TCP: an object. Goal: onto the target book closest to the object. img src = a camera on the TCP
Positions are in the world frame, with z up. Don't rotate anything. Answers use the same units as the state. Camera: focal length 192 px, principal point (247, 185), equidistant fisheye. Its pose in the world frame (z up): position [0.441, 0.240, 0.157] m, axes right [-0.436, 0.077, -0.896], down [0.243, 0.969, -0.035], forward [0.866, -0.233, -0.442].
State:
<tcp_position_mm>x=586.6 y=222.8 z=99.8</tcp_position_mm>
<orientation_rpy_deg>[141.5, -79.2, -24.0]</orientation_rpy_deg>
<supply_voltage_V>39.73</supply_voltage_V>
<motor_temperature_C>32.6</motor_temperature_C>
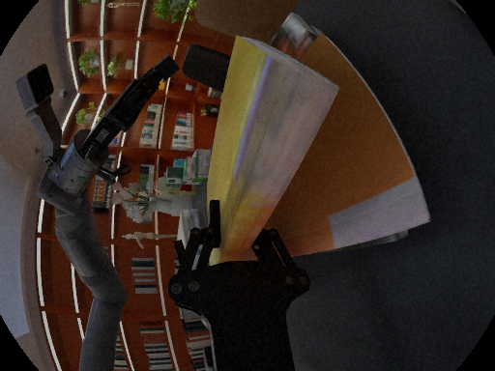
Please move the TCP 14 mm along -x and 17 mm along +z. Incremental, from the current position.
x=-14.0 y=0.0 z=17.0
